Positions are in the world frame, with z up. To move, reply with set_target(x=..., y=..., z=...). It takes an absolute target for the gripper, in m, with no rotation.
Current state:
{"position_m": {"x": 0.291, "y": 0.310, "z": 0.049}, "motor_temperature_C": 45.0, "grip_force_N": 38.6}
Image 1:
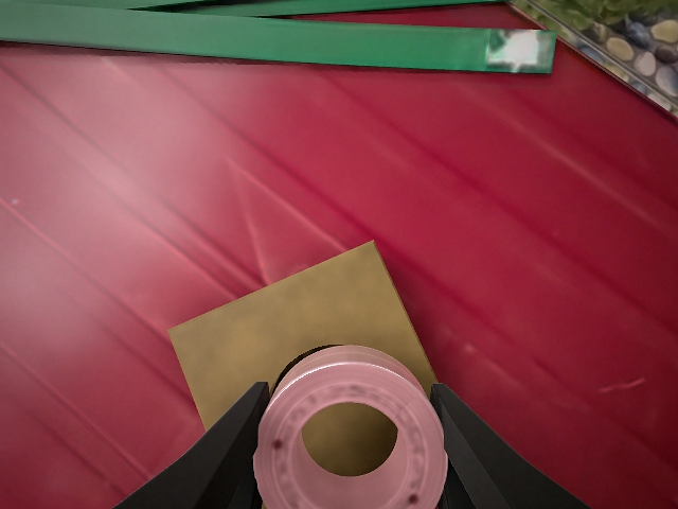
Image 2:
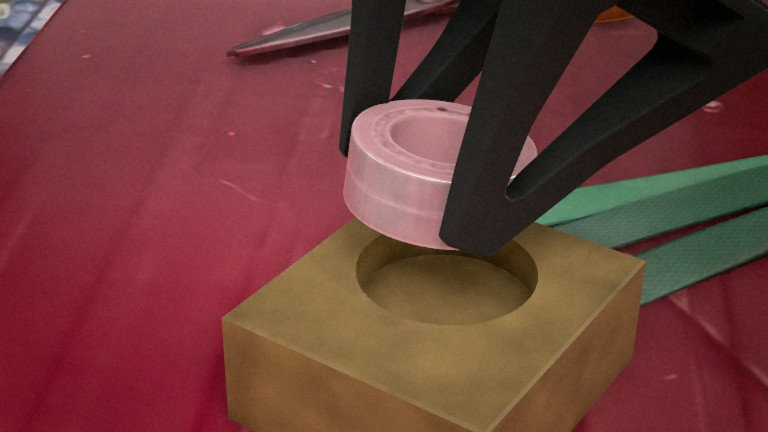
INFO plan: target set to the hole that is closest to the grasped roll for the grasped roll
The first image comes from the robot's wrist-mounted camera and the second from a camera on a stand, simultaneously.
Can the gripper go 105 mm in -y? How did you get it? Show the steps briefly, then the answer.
Now at {"x": 0.291, "y": 0.310, "z": 0.049}
Move by {"x": 0.000, "y": -0.105, "z": 0.000}
x: 0.291 + 0.000 = 0.291
y: 0.310 - 0.105 = 0.205
z: 0.049 + 0.000 = 0.049
Answer: set_target(x=0.291, y=0.205, z=0.049)
